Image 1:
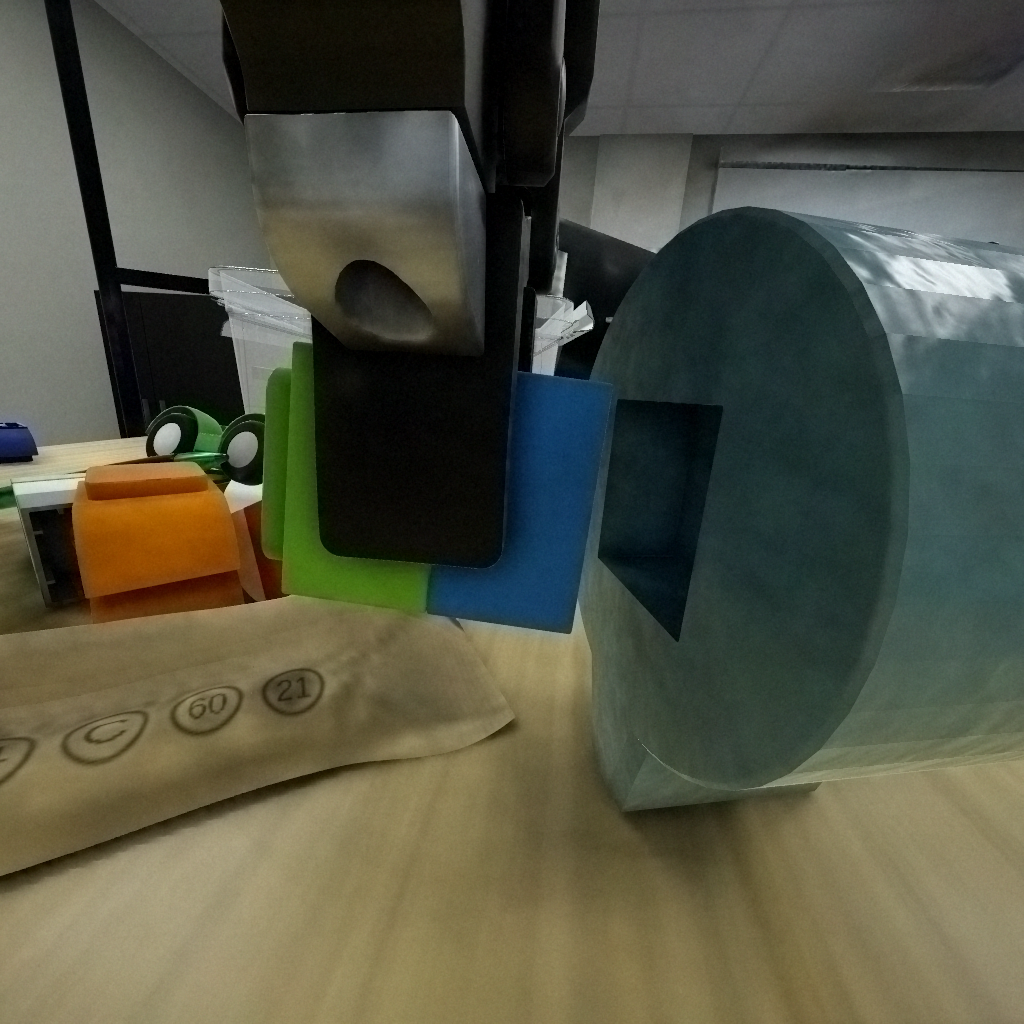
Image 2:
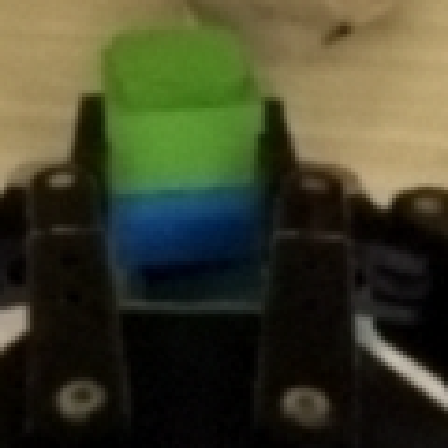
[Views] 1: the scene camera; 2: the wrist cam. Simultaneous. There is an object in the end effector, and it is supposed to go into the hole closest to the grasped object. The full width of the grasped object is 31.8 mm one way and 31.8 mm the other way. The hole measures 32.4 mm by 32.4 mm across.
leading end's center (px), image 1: (577, 498)
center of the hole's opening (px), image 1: (643, 502)
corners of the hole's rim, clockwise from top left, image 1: (617, 398), (723, 405), (678, 643), (597, 557)
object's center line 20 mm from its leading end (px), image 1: (453, 481)
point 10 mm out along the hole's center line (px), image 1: (585, 500)
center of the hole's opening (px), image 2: (192, 257)
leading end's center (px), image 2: (179, 219)
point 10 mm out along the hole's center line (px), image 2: (182, 223)
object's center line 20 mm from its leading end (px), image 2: (178, 147)
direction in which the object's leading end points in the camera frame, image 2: [0.01, 0.87, 0.49]
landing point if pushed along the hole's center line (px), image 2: (190, 258)
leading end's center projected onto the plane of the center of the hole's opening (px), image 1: (644, 500)
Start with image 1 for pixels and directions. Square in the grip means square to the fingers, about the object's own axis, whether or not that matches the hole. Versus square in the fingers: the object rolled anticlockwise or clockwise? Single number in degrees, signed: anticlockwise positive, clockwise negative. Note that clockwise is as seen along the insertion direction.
7
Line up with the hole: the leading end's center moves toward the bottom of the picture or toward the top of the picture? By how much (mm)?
0.3 mm down
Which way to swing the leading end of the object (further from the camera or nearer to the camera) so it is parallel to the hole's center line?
further
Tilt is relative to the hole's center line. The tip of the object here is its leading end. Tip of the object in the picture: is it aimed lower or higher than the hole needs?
lower
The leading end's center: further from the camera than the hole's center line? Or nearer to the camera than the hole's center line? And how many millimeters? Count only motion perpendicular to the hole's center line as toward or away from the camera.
0.6 mm nearer
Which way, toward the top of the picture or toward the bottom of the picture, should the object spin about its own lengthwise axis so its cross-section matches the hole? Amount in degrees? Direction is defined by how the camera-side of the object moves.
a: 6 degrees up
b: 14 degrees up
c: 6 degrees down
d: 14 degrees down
c
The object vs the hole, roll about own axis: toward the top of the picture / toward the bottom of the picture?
up
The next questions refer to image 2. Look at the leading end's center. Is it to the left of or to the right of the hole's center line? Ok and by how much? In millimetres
0.5 mm left
